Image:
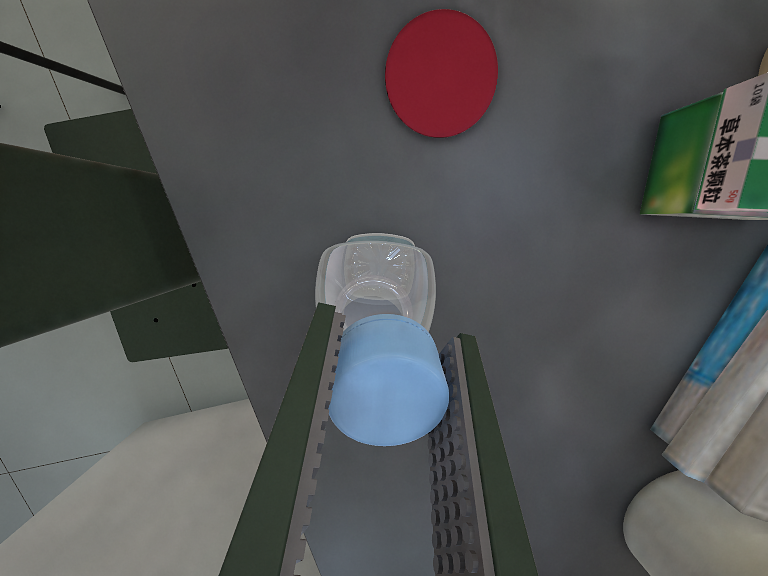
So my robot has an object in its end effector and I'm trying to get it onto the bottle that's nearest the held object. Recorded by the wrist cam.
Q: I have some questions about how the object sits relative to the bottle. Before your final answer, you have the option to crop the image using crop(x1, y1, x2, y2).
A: crop(240, 220, 460, 440)
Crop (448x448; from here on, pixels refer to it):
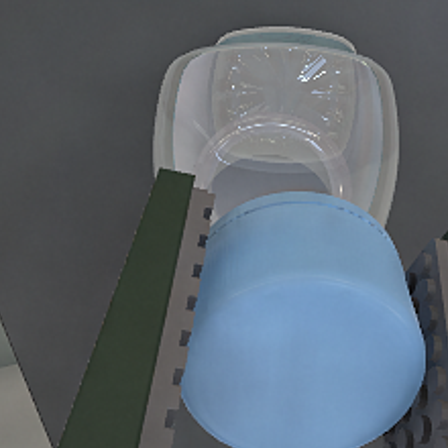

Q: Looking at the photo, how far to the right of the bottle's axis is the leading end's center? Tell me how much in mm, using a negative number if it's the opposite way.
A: +5.2

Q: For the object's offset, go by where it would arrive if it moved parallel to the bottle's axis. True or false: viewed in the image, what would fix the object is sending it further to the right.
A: False

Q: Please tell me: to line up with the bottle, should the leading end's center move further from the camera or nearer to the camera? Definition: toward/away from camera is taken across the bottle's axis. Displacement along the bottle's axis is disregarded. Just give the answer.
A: Nearer

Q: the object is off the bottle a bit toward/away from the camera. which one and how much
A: away, 1.4 mm

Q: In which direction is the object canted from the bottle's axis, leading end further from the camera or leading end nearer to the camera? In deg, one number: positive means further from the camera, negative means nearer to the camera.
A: -13

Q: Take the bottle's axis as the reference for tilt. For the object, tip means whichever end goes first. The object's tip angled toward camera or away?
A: toward

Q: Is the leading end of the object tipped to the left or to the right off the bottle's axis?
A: Left

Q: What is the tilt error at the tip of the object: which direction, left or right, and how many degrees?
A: Left, 4°
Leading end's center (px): [294, 281]
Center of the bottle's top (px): [271, 193]
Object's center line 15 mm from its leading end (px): [300, 356]
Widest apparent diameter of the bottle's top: 162 px
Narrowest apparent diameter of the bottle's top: 152 px
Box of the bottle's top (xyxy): [191, 114, 350, 267]
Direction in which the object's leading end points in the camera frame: [-0.05, -0.43, 0.90]
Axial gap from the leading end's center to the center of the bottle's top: 38.0 mm
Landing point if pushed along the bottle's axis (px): [295, 201]
